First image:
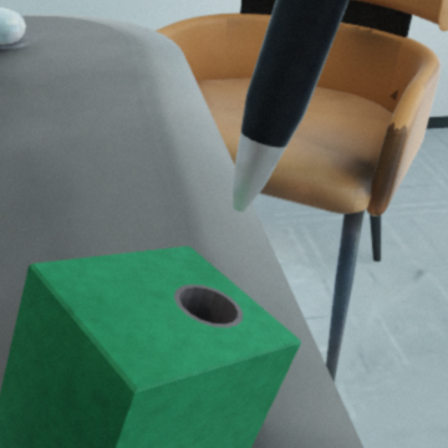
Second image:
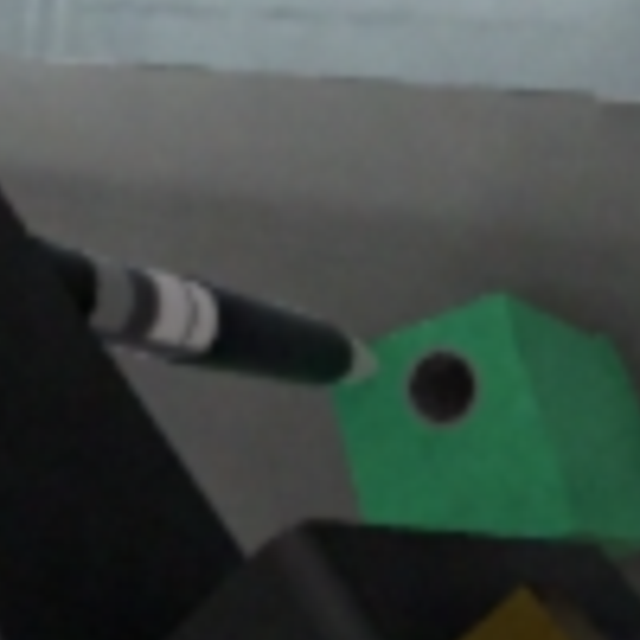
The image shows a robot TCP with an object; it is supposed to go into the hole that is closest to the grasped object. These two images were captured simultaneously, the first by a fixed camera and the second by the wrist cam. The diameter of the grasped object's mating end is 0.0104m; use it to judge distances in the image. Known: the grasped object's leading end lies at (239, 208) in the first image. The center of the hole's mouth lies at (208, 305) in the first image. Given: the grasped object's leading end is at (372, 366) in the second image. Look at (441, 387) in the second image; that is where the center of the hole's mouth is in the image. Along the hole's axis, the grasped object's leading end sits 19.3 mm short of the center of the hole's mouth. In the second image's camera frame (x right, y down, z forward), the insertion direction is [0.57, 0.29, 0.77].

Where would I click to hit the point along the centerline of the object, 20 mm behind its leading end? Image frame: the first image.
(275, 104)

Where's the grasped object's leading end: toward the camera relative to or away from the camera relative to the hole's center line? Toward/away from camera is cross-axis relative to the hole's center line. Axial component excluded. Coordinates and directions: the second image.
away

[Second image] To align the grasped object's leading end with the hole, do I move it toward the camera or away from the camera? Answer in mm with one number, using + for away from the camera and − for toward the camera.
-3

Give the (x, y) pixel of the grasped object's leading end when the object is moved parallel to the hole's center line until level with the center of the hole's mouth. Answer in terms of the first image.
(206, 295)

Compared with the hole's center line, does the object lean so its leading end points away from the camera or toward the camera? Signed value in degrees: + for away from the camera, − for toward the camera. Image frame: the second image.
1

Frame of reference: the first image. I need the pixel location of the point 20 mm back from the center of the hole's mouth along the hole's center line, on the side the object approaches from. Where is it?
(243, 213)

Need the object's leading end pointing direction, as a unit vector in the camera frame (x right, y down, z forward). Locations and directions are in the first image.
[-0.25, 0.86, 0.44]

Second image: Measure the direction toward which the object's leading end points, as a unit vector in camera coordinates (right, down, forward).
[0.56, 0.25, 0.79]

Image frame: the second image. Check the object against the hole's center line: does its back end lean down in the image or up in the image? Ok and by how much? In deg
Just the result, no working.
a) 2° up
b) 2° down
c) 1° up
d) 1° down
b

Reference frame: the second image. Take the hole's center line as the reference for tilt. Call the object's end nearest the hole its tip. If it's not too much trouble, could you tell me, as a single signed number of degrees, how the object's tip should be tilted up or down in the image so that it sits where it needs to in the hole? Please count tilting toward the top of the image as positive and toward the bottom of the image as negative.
-2°

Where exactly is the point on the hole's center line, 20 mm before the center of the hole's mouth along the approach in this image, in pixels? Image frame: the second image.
(388, 370)

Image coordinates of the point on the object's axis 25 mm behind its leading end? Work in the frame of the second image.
(293, 347)

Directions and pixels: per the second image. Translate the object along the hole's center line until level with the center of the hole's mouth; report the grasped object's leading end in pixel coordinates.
(424, 382)

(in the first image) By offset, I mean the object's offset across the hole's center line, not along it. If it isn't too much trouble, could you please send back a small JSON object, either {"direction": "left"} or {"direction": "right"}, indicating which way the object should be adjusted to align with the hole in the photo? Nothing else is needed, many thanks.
{"direction": "right"}

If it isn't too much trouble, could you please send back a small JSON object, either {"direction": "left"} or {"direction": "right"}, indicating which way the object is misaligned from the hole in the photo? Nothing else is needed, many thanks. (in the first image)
{"direction": "left"}
